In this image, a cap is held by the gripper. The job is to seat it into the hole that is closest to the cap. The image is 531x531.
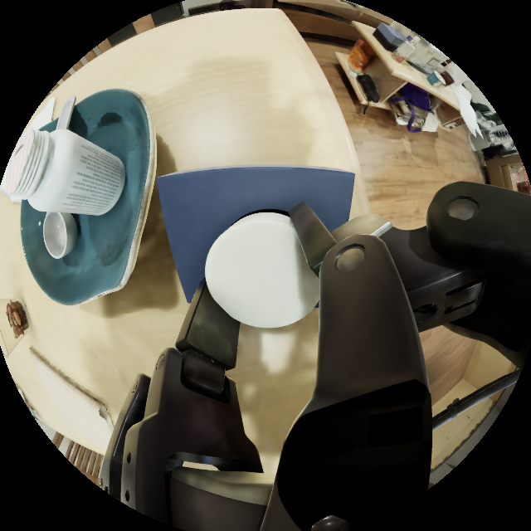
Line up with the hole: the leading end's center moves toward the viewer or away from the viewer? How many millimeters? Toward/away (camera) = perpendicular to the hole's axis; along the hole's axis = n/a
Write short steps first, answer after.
Leading end at (267, 263), hole at (270, 257)
Gap along the axis ≈ 6.1 mm
Pushed straight in, it lands at (268, 256)
Its miss has a component of 0.4 px toward the viewer
Scale that way ≈ 1.89 px/mm
Offset = 0.4 / 1.89 = 0.2 mm
Answer: 0.2 mm away
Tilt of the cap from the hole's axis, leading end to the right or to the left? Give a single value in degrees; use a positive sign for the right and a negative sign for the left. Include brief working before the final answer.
Leading end at (267, 263)
10 mm back along its center line: (265, 273)
If it were straight, that would be at (266, 277)
The difference has a component of 1.8 px to the left
At about 2.61 px/mm, that's 1.8 / 2.61 = 0.7 mm
Its back end leans asin(0.7 / 10) = 4° that way, so its leading end points to the right
Answer: 4
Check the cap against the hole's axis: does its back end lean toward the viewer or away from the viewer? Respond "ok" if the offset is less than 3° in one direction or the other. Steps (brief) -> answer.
Leading end at (267, 263)
10 mm back along its center line: (265, 273)
If it were straight, that would be at (266, 277)
The difference has a component of 3.4 px toward the viewer
At about 2.1 px/mm, that's 3.4 / 2.1 = 1.6 mm
Its back end leans asin(1.6 / 10) = 9° that way, so its leading end points away from the viewer
Answer: Toward
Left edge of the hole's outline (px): (221, 254)
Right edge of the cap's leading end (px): (318, 267)
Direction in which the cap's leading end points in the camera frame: [0.11, -0.40, 0.91]
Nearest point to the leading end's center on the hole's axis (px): (269, 264)
